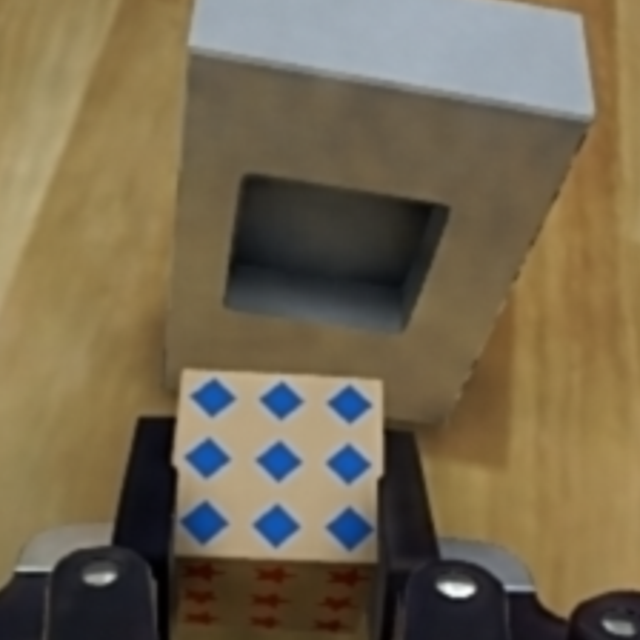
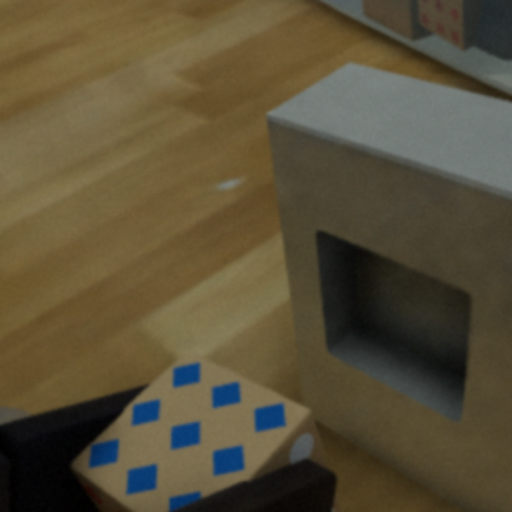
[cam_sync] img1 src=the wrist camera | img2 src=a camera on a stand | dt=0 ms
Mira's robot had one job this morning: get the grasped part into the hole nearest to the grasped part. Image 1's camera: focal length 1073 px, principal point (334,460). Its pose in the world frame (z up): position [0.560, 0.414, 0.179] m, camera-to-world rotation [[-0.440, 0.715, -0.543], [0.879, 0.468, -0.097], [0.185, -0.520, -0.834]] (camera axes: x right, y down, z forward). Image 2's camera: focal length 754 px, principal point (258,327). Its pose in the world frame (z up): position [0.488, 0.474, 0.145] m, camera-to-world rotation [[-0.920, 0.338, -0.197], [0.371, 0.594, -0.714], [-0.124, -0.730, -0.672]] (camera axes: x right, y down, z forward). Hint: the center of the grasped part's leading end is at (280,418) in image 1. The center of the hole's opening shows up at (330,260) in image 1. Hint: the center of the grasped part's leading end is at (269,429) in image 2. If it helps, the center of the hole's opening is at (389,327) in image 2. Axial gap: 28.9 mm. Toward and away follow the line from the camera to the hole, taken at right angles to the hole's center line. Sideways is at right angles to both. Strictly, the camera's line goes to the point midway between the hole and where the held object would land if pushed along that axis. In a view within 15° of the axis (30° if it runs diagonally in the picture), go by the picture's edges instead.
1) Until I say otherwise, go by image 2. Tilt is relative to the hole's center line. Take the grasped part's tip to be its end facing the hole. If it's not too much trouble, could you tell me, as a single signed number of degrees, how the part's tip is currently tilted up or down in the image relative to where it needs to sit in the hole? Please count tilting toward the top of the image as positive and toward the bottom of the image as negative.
+3°

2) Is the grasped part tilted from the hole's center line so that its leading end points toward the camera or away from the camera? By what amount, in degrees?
toward, 4°

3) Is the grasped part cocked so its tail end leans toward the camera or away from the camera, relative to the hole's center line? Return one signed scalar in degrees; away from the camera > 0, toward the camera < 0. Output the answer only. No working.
4

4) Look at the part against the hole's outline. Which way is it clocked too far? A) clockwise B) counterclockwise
B

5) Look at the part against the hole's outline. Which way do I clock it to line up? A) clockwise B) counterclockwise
A

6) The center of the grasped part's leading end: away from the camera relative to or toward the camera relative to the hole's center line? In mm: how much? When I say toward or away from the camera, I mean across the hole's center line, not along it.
away, 9.0 mm

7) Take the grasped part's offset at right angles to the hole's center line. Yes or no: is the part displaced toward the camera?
No

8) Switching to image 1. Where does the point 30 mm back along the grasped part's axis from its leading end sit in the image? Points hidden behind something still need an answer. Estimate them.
(267,595)

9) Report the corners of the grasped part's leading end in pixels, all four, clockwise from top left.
(182,361), (384,376), (362,467), (189,455)

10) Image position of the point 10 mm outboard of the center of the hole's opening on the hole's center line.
(328,305)

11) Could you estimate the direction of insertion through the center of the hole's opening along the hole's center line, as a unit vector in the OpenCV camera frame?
[0.03, -0.84, 0.53]

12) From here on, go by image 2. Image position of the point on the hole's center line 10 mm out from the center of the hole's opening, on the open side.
(356,357)

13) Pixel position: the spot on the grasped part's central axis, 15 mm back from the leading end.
(213,486)

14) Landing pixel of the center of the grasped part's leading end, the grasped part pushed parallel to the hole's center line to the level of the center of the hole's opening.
(365,340)

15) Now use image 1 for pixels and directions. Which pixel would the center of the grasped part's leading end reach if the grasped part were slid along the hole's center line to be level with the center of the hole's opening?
(289,282)
